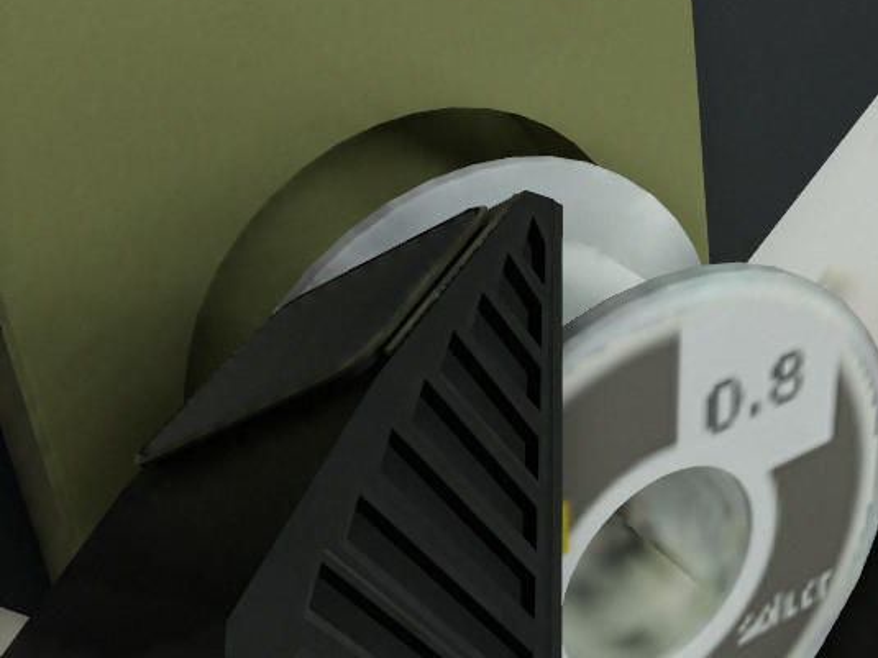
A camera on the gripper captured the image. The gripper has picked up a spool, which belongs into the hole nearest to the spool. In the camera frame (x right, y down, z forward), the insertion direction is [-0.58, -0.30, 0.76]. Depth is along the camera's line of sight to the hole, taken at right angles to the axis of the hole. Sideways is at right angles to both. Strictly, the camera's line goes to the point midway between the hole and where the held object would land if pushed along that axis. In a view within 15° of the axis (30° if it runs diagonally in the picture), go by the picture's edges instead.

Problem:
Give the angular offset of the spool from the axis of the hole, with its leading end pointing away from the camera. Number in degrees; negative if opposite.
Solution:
-3

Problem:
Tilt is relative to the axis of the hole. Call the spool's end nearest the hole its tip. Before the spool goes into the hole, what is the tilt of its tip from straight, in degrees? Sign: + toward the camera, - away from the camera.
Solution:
+3°

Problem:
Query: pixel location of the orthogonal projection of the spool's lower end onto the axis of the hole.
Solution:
[530, 426]

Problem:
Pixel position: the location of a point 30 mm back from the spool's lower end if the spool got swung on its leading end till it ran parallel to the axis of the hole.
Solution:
[654, 567]

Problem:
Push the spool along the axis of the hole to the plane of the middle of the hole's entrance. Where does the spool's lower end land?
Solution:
[384, 334]

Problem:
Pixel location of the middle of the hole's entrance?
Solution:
[431, 344]

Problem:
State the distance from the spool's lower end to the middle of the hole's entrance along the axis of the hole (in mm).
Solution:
22.1 mm

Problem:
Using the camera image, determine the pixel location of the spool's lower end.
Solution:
[480, 418]

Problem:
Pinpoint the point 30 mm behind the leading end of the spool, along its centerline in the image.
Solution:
[664, 574]

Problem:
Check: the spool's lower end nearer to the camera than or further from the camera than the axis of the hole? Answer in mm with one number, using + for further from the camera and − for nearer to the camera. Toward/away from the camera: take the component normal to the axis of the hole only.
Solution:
-6.0

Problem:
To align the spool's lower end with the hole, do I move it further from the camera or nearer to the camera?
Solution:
Further
